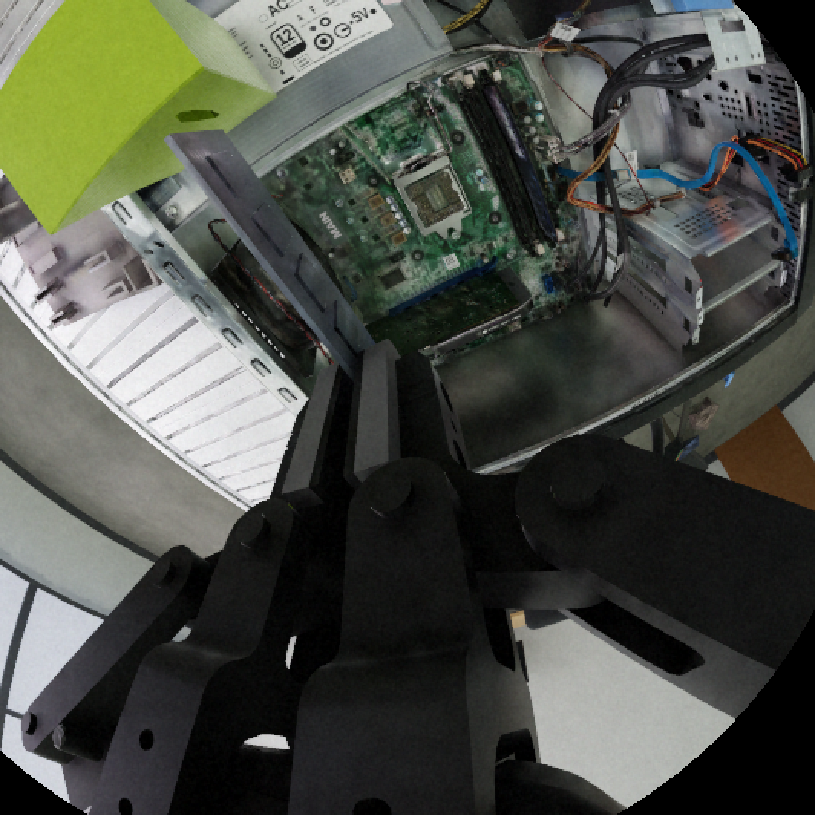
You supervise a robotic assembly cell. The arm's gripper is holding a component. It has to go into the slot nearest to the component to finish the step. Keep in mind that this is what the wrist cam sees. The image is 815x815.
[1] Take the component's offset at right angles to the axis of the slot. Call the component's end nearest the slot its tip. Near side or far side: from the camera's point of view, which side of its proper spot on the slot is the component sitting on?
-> Near side
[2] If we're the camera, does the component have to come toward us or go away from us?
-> away from us
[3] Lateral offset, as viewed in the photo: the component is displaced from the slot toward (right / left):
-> Left
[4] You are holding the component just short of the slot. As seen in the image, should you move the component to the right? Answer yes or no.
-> Yes
